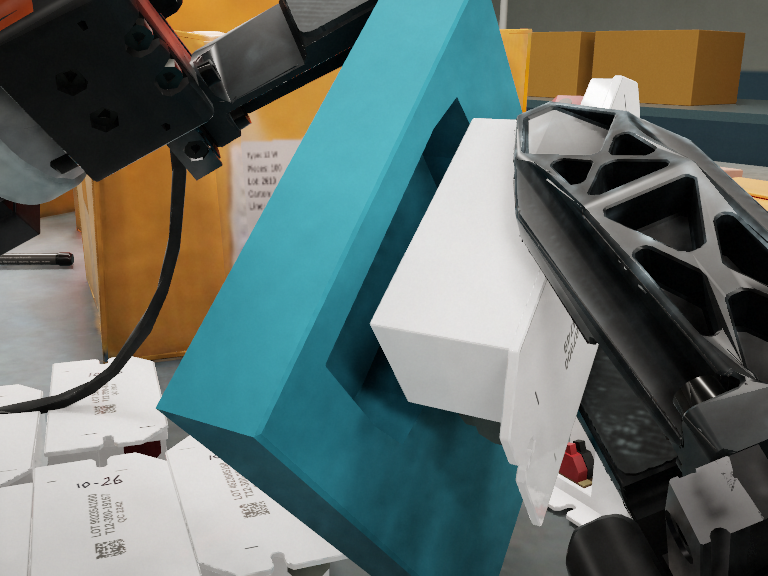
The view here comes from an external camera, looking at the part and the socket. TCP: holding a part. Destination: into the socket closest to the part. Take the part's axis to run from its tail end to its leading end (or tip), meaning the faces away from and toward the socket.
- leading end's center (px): (460, 257)
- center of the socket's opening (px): (430, 271)
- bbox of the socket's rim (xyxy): [324, 76, 502, 460]
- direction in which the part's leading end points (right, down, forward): [-0.87, -0.13, 0.47]
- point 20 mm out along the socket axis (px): (528, 286)
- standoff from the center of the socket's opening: 4 mm
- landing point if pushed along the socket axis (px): (443, 255)
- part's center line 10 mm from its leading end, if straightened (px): (508, 264)
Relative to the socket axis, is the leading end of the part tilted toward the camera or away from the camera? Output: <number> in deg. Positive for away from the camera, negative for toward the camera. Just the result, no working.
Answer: 0
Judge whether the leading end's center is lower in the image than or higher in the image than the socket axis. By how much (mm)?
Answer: higher, 4 mm
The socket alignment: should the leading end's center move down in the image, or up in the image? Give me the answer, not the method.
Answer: down
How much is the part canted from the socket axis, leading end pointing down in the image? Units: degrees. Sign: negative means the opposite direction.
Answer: 1
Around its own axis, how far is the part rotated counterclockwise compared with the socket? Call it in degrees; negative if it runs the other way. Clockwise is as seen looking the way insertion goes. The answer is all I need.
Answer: -6
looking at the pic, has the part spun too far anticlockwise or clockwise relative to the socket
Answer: clockwise
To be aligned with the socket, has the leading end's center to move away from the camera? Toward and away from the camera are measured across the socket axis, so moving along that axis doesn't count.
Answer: no
